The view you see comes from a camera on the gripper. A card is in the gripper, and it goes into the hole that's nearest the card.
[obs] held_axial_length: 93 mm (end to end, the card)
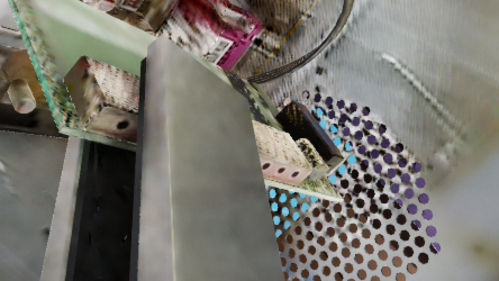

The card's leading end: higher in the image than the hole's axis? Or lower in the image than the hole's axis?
Lower
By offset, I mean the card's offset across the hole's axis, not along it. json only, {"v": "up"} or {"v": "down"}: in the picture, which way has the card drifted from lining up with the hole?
{"v": "down"}
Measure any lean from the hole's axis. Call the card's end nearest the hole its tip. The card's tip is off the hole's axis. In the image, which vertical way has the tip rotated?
Down
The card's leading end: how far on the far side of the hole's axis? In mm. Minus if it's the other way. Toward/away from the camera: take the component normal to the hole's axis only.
-10.6
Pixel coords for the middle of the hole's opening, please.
(380, 116)
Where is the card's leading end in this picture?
(306, 131)
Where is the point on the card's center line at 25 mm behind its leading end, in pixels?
(258, 111)
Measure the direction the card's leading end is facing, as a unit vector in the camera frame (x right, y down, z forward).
[0.62, 0.25, 0.75]
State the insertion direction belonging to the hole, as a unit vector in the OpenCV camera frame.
[0.64, 0.15, 0.76]
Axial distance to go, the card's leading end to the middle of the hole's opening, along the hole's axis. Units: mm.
66.3 mm
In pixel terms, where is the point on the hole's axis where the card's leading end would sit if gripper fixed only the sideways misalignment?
(286, 89)
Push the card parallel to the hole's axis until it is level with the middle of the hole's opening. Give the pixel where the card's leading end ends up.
(398, 150)
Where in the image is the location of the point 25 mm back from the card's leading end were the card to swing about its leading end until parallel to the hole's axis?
(256, 121)
